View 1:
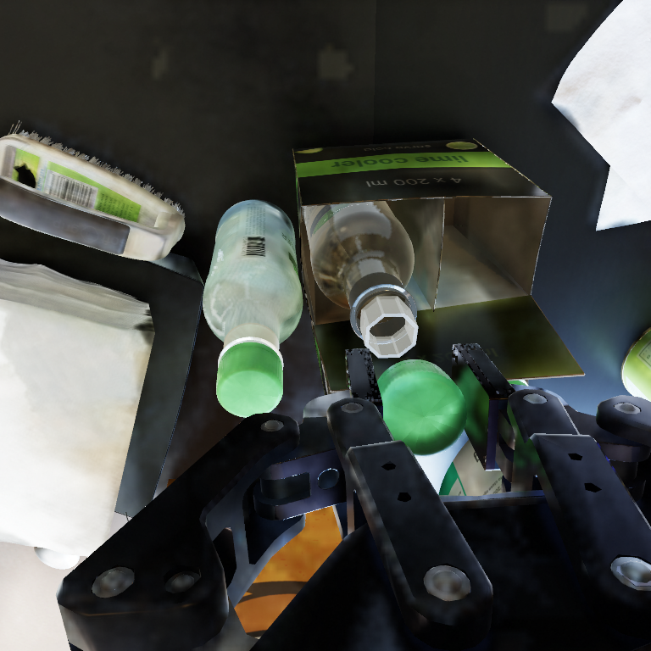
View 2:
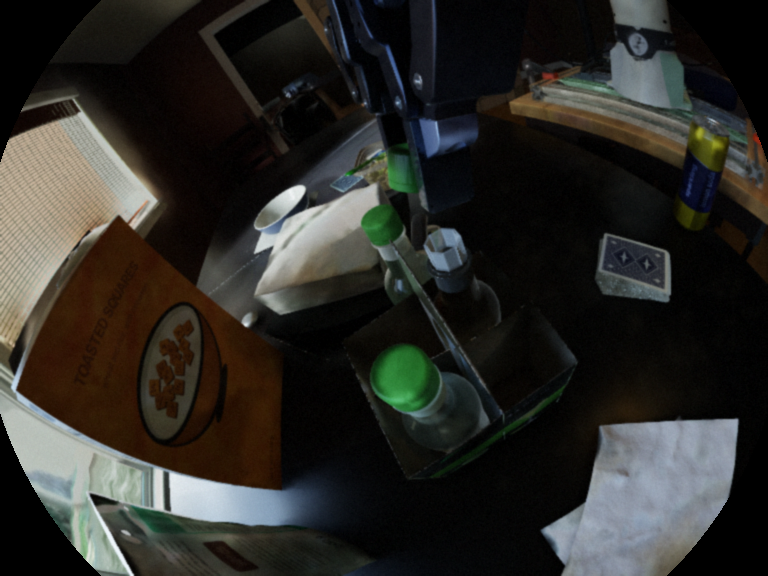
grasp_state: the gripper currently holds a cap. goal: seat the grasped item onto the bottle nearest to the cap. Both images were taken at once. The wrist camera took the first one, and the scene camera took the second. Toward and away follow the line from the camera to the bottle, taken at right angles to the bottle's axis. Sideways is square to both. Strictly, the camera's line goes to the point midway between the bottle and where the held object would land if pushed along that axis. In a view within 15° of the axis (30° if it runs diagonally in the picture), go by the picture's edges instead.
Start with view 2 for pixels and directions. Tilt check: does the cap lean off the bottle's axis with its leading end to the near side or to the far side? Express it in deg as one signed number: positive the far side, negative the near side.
-9.7
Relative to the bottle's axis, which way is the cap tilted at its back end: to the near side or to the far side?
far side
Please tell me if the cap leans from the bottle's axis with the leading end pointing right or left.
left
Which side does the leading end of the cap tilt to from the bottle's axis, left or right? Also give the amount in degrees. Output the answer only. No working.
left, 20.4 deg
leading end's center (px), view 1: [413, 399]
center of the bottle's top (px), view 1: [391, 336]
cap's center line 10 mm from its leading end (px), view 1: [419, 409]
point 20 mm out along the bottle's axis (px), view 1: [403, 367]
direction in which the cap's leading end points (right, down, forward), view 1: [-0.01, -0.15, 0.99]
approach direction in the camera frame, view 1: [-0.09, -0.51, 0.86]
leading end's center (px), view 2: [417, 183]
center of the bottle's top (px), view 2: [441, 240]
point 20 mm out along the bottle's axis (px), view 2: [430, 211]
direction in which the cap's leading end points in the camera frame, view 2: [0.07, 0.77, 0.63]
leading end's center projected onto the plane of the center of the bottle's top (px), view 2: [440, 240]
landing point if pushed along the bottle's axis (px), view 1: [390, 337]
